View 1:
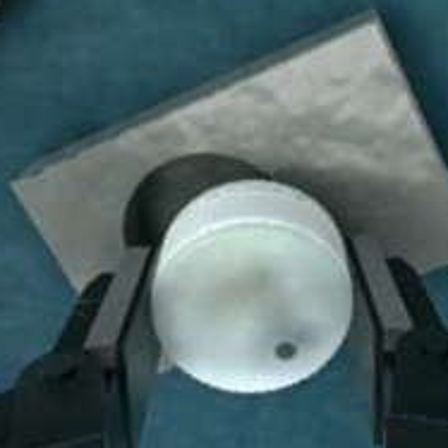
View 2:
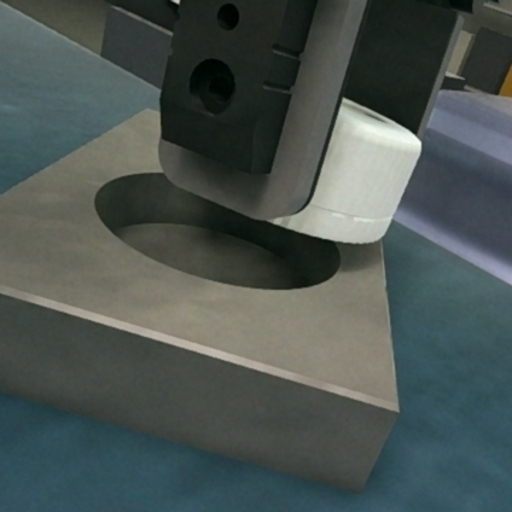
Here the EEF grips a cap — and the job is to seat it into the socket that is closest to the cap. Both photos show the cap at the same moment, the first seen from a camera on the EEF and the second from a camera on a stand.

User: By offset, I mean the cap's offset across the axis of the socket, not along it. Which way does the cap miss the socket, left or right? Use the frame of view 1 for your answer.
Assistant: right
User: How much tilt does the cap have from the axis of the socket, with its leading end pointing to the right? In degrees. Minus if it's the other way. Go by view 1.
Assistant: -5.8
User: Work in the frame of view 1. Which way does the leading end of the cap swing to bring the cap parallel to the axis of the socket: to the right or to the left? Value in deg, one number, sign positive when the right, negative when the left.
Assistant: 5.8
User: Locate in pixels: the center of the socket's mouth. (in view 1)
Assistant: (211, 235)
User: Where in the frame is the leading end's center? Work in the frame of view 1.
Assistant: (253, 261)
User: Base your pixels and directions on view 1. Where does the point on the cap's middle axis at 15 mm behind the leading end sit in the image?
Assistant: (252, 303)
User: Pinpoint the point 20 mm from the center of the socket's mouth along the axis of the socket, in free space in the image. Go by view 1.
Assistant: (194, 287)
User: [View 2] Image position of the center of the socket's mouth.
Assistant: (224, 224)
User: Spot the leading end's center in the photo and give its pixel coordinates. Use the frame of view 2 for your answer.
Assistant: (278, 190)
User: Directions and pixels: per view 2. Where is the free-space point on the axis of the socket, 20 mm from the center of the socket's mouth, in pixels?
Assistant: (255, 109)
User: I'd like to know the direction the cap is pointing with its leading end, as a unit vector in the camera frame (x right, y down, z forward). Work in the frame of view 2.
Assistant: [-0.37, 0.86, 0.35]
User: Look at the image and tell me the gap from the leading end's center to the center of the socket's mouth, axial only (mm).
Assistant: 5.8 mm
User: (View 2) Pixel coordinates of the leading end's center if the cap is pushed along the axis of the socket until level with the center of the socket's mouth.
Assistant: (269, 219)
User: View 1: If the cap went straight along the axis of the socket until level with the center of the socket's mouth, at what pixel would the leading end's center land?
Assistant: (256, 247)
